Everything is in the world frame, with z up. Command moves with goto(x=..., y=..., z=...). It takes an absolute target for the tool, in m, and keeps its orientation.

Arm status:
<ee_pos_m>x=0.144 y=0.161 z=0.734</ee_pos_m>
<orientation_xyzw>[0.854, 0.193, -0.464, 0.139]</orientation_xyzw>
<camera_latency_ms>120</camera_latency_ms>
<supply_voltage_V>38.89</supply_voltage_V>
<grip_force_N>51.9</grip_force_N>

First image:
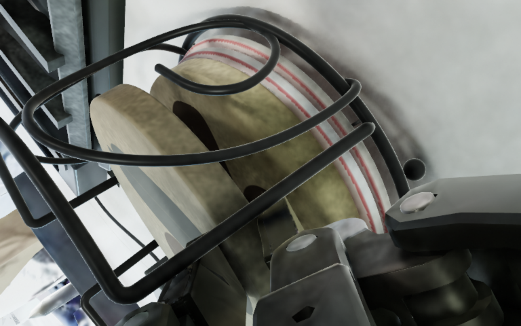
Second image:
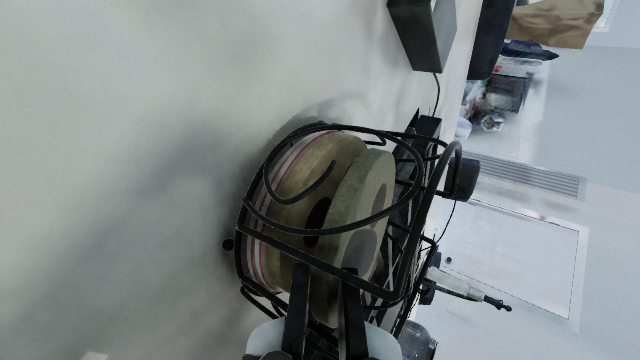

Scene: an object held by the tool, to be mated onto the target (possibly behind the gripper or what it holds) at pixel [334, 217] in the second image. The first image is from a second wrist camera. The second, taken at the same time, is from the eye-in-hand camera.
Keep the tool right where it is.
goto(x=0.144, y=0.161, z=0.734)
